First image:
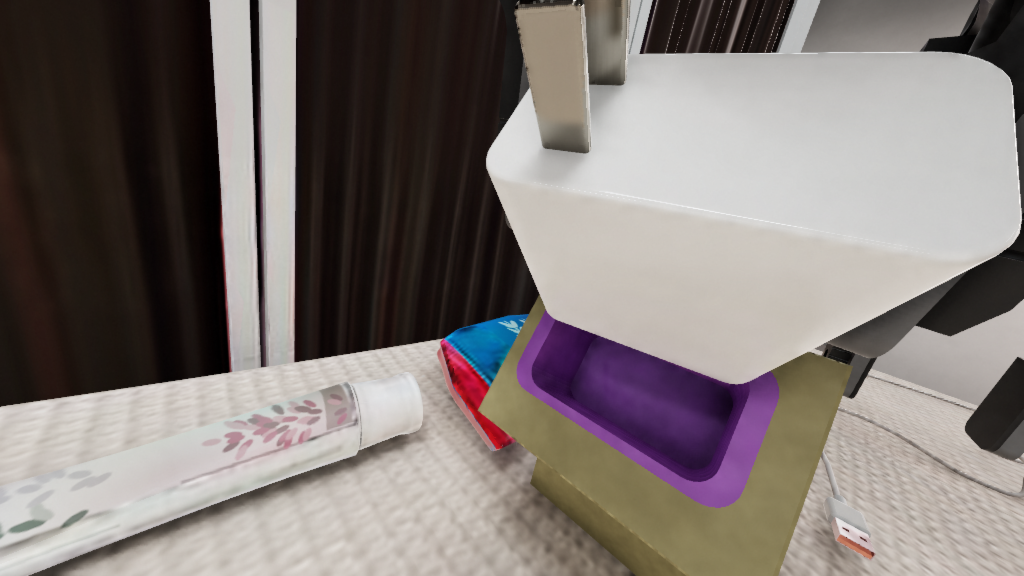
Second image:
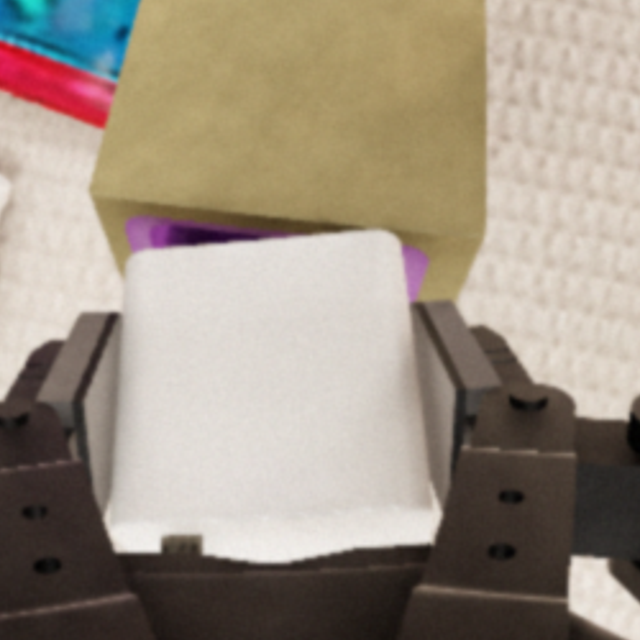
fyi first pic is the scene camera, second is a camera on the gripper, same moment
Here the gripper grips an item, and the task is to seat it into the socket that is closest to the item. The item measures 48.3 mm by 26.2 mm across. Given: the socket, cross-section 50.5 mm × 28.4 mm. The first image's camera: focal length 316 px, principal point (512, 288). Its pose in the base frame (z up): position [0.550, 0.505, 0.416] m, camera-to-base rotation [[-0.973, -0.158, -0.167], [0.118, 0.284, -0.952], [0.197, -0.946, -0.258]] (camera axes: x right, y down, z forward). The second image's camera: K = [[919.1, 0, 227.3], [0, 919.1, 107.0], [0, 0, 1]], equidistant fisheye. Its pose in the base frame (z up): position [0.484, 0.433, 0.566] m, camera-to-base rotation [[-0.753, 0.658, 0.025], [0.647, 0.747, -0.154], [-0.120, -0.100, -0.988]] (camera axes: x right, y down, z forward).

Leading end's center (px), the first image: (648, 300)
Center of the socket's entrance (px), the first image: (623, 376)
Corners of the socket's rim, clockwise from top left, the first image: (567, 298), (757, 373), (708, 494), (524, 379)
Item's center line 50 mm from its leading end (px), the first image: (699, 114)
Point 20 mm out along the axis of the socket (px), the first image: (607, 361)
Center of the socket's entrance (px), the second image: (275, 267)
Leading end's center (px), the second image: (266, 278)
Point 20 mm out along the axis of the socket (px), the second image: (261, 359)
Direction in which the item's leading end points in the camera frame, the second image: [0.00, -0.74, 0.68]
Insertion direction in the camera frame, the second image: [0.16, -0.82, 0.55]
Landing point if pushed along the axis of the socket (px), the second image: (274, 226)
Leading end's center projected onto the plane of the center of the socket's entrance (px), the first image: (653, 314)
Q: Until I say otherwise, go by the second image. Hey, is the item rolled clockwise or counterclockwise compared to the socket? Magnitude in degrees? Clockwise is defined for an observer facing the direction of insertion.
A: Counterclockwise, 6 degrees
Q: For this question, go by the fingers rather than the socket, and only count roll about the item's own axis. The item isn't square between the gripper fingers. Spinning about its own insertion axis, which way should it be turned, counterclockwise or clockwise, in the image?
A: clockwise
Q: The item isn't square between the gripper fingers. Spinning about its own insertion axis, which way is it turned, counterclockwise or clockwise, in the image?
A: counterclockwise
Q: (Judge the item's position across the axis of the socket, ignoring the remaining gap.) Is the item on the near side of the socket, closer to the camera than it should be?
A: Yes
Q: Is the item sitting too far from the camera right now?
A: No
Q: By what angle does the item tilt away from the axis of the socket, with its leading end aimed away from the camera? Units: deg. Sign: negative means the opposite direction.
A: 9
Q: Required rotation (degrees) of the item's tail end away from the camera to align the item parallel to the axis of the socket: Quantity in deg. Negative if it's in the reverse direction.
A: 9
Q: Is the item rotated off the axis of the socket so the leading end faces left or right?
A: Left
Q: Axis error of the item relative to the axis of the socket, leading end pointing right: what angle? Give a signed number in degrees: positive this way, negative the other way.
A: -9
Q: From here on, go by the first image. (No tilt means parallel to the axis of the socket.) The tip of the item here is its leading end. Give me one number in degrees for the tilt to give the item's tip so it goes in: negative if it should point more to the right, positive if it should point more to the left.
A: -12°
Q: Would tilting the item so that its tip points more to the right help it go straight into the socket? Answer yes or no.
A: yes
